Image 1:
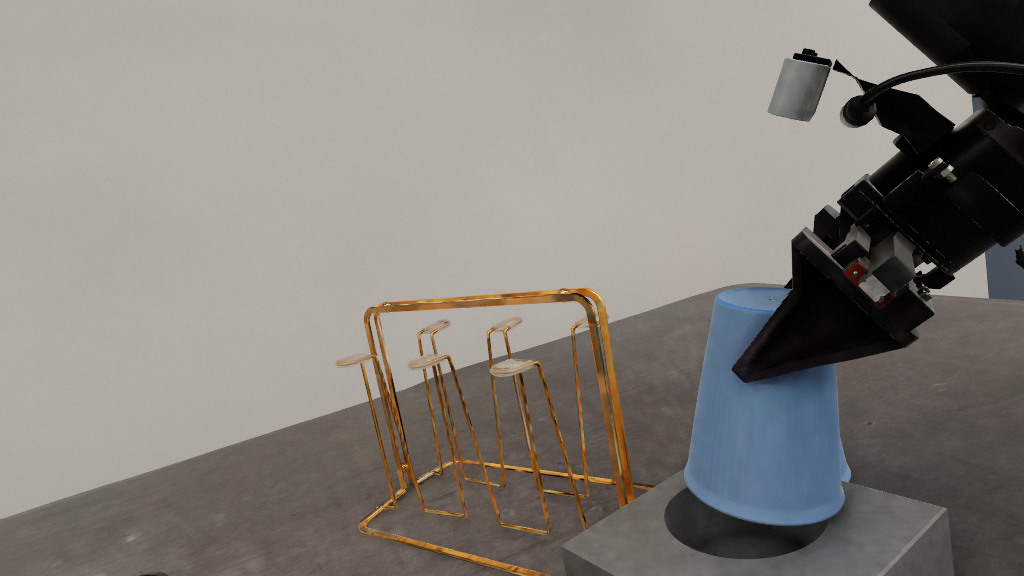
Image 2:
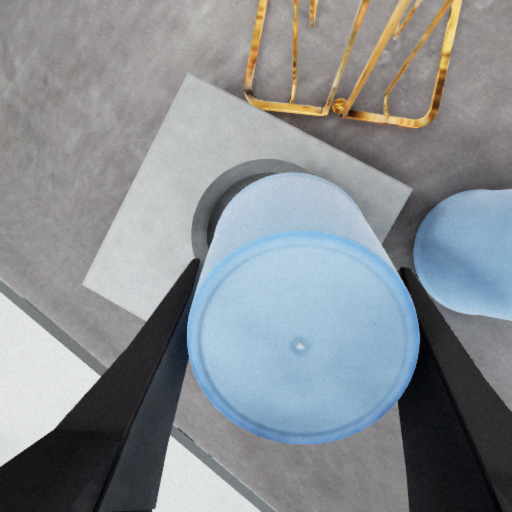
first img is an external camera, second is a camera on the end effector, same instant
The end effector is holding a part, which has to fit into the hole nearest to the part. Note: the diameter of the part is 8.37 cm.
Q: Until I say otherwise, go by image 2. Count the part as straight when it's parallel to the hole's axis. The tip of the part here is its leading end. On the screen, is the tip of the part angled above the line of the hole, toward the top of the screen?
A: Yes
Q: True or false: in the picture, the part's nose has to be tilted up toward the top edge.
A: False
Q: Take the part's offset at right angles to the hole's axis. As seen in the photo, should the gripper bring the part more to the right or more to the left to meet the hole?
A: It should bring it more to the left.
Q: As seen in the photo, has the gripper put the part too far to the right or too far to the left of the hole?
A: It has put it too far to the right.
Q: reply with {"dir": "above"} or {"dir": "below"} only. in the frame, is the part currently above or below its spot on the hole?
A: {"dir": "below"}
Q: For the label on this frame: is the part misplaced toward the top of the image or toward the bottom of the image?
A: Bottom
